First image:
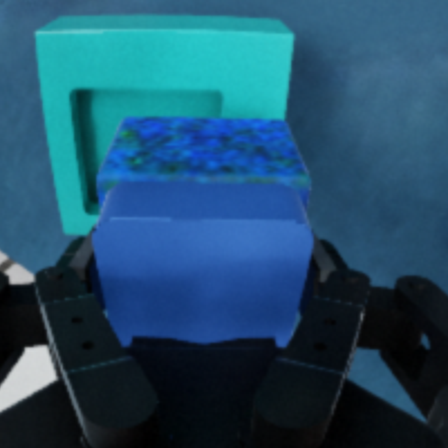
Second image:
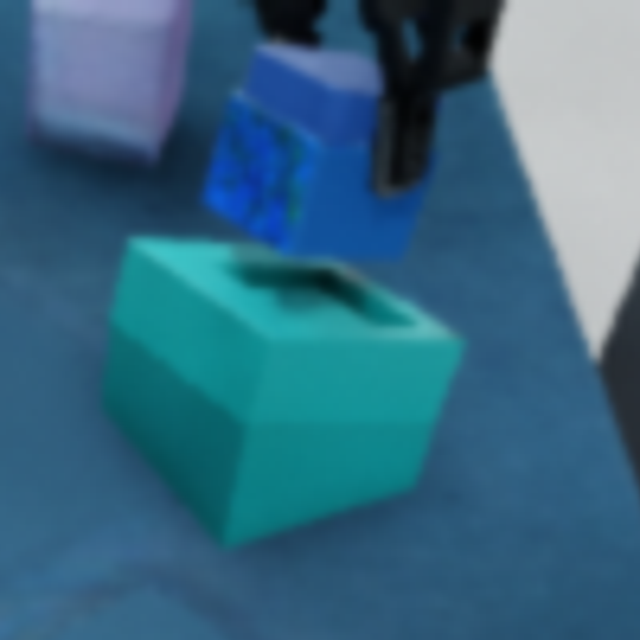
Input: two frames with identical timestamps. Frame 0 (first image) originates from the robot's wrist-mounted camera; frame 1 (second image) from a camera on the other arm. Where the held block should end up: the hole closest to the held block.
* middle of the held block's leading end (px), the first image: (202, 189)
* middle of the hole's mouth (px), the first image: (146, 158)
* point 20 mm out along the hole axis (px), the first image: (141, 182)
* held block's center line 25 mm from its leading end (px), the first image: (202, 226)
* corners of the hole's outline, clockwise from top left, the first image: (68, 88), (224, 90), (217, 218), (84, 214)
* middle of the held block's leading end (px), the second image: (302, 230)
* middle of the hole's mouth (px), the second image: (315, 294)
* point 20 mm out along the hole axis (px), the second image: (331, 245)
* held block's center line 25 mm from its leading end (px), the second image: (320, 167)
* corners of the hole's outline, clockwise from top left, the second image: (210, 263), (328, 266), (422, 326), (302, 325)
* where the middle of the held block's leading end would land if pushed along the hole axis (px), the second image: (289, 272)
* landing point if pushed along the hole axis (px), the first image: (202, 168)
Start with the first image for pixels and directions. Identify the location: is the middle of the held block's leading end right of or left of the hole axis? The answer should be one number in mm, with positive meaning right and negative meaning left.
25.1
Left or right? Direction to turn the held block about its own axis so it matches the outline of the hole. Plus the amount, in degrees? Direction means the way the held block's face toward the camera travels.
1 degree right
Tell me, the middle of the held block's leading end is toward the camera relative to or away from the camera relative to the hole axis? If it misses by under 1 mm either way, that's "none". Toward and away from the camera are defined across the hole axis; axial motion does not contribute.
away
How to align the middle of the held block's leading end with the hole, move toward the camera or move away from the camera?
toward
